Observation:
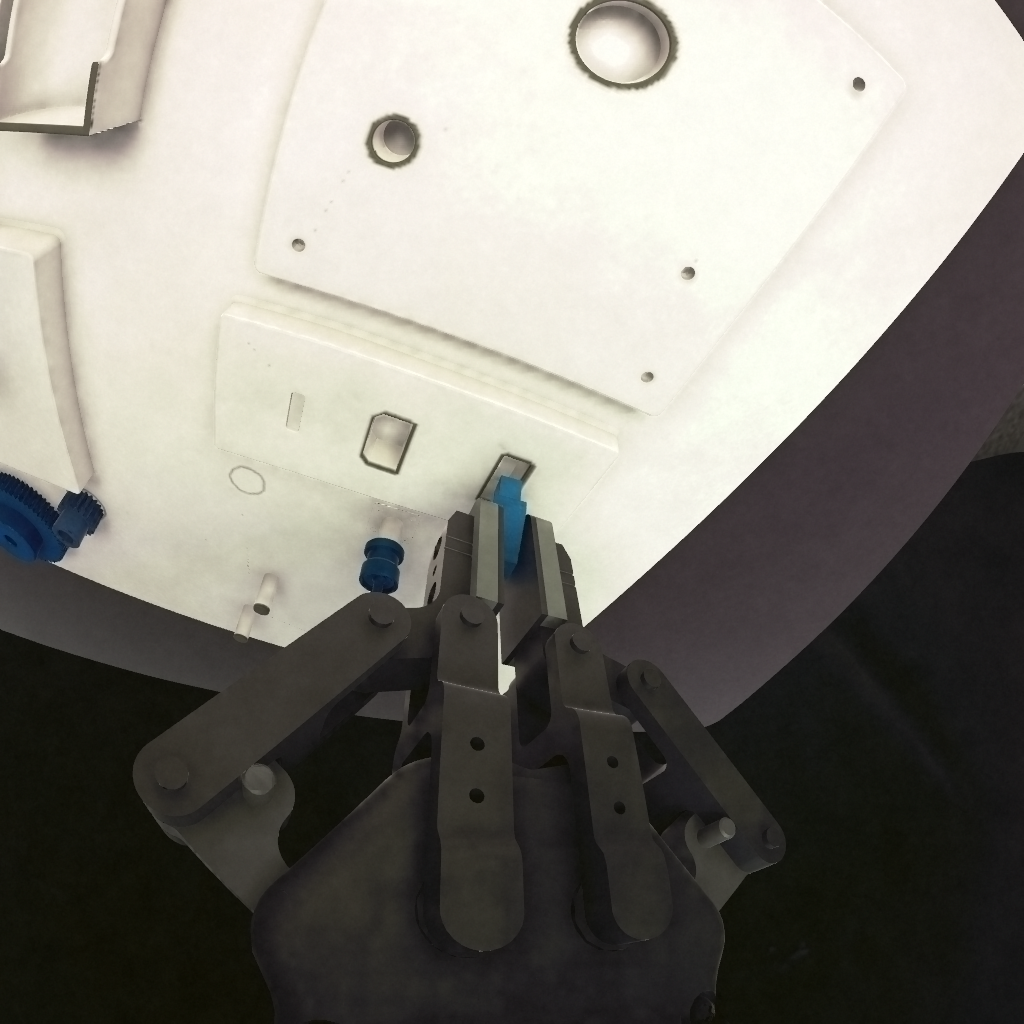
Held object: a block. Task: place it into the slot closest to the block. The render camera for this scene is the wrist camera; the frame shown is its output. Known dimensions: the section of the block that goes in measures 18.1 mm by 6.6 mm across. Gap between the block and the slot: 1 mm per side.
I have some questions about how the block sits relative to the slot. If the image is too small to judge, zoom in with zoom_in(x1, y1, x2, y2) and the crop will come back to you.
zoom_in(470, 440, 570, 540)
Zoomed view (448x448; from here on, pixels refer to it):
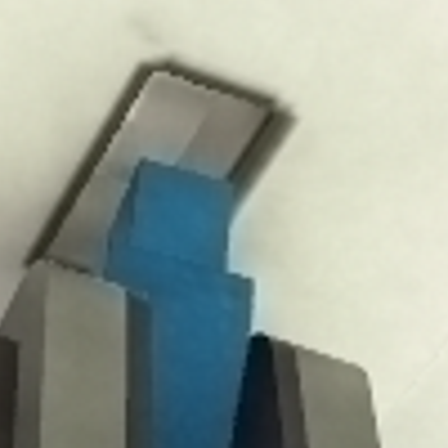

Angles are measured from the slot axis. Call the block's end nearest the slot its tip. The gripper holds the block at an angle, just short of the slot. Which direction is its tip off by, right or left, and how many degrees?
Right, 3 degrees

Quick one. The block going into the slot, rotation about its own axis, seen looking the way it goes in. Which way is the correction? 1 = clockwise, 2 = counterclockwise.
1

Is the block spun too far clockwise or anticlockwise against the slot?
anticlockwise

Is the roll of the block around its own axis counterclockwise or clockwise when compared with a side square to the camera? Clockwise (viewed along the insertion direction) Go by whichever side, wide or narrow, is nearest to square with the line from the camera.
clockwise

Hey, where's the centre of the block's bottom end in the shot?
[149, 253]

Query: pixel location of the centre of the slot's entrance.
[152, 192]

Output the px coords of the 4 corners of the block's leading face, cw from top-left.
[139, 155], [235, 180], [158, 343], [69, 321]

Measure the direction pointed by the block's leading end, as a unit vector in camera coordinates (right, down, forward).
[0.07, -0.77, 0.63]

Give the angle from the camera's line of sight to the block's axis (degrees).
49°

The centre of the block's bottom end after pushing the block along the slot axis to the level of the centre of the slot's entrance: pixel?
[151, 215]

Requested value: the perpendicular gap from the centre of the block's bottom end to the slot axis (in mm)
2 mm
